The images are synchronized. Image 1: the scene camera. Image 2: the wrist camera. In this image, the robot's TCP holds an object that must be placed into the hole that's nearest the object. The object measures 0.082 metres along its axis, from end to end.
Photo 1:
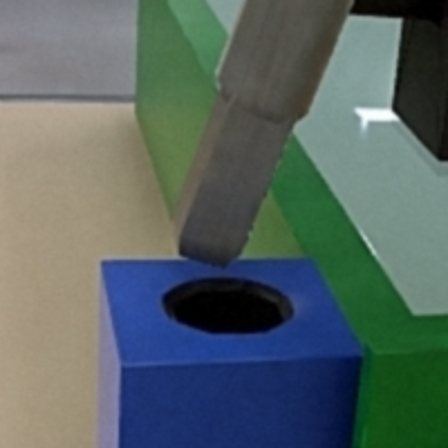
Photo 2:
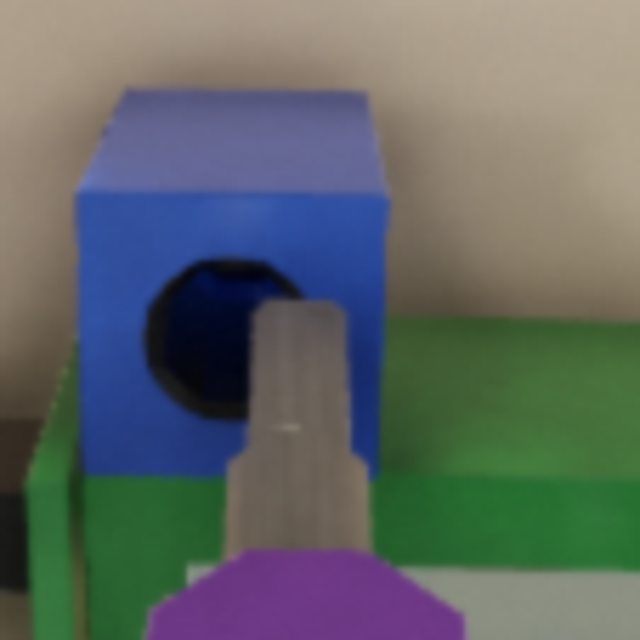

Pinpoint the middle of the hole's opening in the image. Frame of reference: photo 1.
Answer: (228,304)
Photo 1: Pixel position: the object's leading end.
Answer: (198,253)
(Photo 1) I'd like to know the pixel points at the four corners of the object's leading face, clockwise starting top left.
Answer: (168,235), (220,249), (230,272), (175,257)
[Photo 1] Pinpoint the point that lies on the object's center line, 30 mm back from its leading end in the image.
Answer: (285,32)
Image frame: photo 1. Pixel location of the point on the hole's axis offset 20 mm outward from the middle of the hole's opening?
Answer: (238,151)
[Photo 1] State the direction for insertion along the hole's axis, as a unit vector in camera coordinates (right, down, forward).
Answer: [-0.16, 0.90, 0.40]
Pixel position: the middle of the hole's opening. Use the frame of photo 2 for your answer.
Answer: (230,340)
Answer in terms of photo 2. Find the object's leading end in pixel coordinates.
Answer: (299,326)
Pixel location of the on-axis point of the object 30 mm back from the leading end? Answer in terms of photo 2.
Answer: (297,554)
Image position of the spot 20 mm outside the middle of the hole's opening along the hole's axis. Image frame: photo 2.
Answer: (222,420)
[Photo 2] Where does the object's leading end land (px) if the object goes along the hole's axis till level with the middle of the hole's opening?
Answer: (299,311)
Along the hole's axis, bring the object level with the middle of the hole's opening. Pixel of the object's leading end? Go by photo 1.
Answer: (197,283)
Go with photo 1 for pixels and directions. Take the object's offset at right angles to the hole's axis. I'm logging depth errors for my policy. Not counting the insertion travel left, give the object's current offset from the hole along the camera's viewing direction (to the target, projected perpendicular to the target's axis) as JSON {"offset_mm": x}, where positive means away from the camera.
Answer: {"offset_mm": 5.6}
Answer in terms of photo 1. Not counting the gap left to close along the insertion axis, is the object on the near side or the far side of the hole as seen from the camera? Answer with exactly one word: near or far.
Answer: far
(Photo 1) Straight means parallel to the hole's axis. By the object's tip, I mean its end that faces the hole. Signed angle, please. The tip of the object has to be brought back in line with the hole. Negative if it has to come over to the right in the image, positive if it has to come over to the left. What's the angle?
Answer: -17°
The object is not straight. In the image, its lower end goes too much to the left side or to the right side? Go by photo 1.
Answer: left
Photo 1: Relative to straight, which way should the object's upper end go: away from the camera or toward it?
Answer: Its upper end should go toward the camera.
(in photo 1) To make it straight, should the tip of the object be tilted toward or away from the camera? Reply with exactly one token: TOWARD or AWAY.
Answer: AWAY
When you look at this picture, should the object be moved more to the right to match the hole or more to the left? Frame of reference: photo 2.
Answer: left
